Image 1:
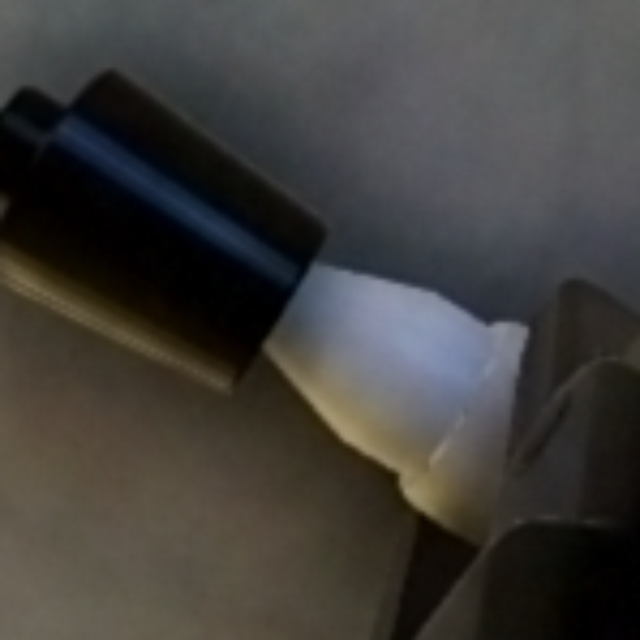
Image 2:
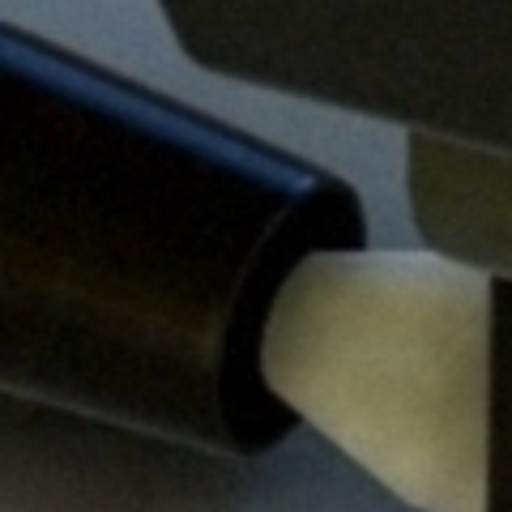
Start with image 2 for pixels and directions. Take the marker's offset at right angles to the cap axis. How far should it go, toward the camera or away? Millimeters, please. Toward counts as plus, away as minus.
+1 mm
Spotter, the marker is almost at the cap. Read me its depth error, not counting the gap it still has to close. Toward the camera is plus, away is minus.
-1 mm
